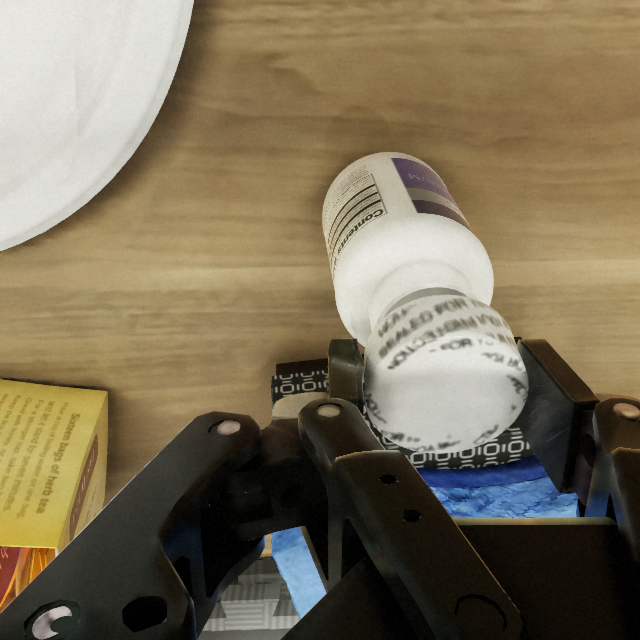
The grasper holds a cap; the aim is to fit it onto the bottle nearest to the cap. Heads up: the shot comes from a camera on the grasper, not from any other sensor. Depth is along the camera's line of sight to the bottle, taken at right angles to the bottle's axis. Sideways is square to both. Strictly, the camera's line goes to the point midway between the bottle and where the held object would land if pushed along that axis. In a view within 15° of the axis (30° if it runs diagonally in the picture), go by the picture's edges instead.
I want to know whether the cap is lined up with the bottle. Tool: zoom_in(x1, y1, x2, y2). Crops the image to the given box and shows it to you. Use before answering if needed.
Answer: zoom_in(320, 230, 530, 440)
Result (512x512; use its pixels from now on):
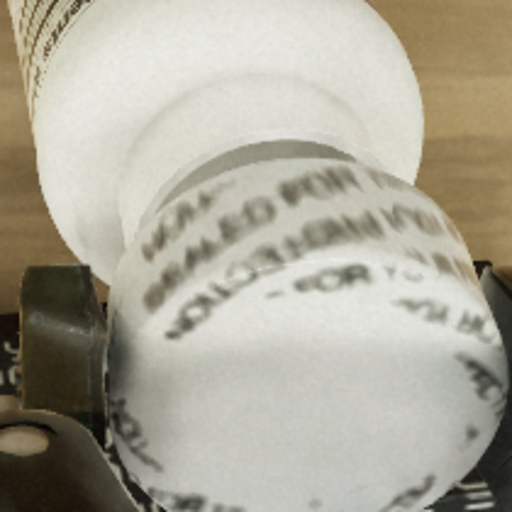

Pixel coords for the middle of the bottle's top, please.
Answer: (270, 253)

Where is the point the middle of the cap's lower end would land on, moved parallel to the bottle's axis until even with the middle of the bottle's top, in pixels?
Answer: (271, 255)

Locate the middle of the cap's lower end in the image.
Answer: (287, 298)

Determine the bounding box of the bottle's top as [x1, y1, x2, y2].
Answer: [129, 128, 411, 366]

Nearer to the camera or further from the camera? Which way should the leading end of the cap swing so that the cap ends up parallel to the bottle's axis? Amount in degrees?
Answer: 4° further

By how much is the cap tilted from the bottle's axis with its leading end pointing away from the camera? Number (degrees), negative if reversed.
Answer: -4

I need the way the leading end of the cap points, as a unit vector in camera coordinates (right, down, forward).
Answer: [-0.01, -0.62, 0.79]

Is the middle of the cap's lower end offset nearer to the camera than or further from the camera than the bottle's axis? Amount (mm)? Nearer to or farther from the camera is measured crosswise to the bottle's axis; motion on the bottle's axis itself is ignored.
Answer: 0.3 mm further

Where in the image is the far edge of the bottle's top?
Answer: (309, 356)

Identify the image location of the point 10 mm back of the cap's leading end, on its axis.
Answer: (302, 364)

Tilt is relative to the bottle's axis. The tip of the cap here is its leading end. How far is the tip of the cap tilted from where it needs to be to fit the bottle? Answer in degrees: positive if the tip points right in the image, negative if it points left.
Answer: +5°

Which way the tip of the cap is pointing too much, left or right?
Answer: It points too much to the right.

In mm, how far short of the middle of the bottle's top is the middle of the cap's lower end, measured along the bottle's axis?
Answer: 8.0 mm
